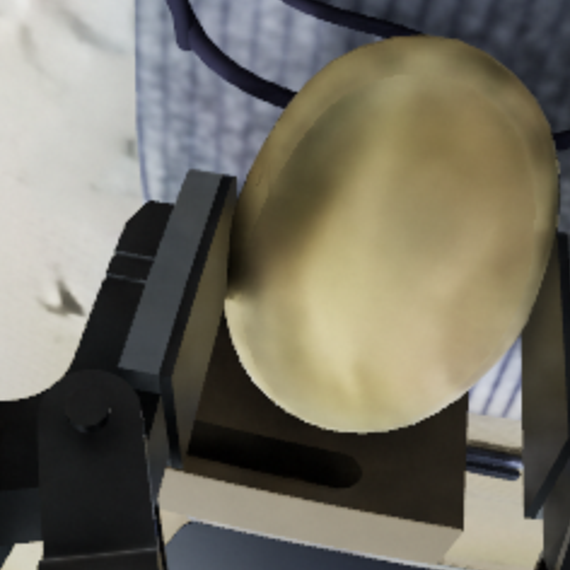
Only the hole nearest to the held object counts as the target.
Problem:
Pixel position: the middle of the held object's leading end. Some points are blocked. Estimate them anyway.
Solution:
[329, 424]

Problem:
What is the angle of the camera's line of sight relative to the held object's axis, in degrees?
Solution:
40

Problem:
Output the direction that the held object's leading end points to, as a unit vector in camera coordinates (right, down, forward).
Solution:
[-0.34, 0.74, 0.58]

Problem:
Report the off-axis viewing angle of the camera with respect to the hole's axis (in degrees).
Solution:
28

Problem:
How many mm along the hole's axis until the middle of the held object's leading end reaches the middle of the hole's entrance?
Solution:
10.2 mm

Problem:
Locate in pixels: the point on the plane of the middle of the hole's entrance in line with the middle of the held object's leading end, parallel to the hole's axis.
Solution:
[319, 450]

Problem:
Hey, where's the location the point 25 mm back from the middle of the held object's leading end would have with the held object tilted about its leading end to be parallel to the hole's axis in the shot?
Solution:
[361, 346]

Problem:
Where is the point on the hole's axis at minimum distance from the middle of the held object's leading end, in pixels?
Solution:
[267, 426]

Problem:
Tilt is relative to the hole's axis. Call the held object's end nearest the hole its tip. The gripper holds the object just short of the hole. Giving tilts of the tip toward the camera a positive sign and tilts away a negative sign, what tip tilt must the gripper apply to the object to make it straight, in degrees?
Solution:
-8°

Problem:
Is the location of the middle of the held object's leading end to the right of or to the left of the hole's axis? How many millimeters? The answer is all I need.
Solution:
10.3 mm right

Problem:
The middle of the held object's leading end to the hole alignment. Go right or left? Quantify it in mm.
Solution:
10.3 mm left

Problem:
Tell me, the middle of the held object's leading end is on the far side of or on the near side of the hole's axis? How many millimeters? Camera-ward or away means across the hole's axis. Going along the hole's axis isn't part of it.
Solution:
4.8 mm to the far side

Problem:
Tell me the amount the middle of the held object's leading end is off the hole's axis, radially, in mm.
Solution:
11.3
